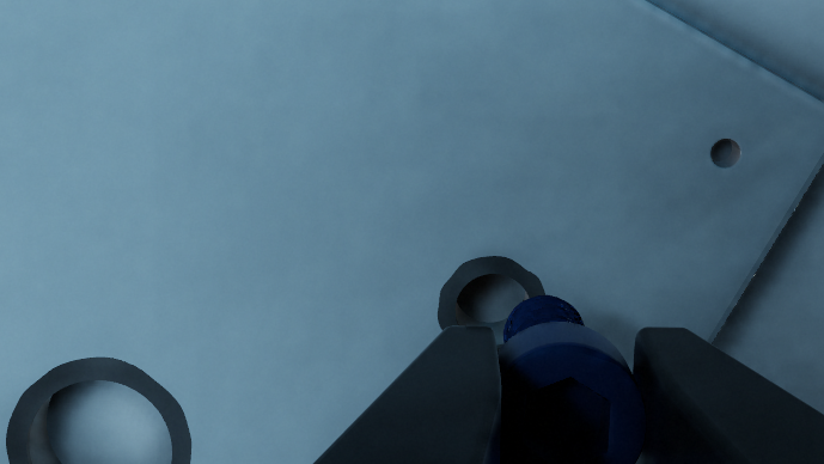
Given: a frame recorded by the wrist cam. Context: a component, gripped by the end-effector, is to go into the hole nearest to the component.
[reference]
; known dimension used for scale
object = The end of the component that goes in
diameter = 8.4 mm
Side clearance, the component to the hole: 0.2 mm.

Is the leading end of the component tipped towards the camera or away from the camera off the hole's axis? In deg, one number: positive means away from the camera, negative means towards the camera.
5
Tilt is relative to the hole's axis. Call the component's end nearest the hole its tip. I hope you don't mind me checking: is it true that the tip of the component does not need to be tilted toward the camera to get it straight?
No
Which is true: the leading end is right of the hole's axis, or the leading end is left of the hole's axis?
right
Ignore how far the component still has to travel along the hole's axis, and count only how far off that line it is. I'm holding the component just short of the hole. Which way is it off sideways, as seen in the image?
Right.
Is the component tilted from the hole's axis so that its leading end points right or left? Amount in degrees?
0 deg
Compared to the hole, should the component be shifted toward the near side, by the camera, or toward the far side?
Toward the far side, 2.2 mm.
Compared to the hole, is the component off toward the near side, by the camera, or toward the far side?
Toward the near side, 2.2 mm.
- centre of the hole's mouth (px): (493, 310)
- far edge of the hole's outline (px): (501, 347)
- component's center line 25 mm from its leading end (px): (564, 405)
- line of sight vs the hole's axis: 17 deg
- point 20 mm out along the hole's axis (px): (502, 368)
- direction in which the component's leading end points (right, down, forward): [0.03, -0.07, 1.00]
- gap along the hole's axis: 18.8 mm
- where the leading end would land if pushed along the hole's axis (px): (530, 284)
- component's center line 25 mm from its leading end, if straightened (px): (569, 428)
